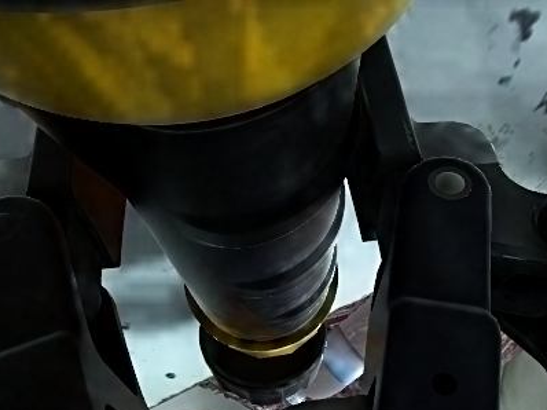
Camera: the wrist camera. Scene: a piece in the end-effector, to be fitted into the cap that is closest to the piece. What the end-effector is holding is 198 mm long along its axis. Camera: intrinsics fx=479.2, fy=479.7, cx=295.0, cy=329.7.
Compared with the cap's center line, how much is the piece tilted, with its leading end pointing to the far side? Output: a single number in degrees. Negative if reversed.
17
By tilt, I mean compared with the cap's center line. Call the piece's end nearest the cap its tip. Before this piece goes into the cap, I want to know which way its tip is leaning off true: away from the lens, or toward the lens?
Away from the lens
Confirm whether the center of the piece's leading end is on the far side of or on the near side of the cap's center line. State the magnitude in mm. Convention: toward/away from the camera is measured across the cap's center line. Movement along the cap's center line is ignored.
Far side, 3.0 mm
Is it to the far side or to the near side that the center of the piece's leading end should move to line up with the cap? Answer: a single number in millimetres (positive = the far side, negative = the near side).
-3.0
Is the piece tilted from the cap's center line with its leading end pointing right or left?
Right
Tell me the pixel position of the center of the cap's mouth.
(263, 329)
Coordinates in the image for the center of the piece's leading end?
(266, 298)
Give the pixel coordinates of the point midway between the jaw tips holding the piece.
(223, 65)
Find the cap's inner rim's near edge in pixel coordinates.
(268, 383)
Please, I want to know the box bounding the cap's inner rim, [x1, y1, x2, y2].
[204, 282, 320, 382]
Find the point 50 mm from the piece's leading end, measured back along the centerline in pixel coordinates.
(253, 245)
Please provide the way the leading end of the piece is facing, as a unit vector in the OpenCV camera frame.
[0.01, 0.22, 0.97]
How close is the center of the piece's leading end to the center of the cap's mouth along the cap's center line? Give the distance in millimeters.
17.9 mm
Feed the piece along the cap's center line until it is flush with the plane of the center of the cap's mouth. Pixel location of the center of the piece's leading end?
(268, 322)
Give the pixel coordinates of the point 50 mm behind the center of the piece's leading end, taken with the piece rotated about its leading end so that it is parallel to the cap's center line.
(258, 200)
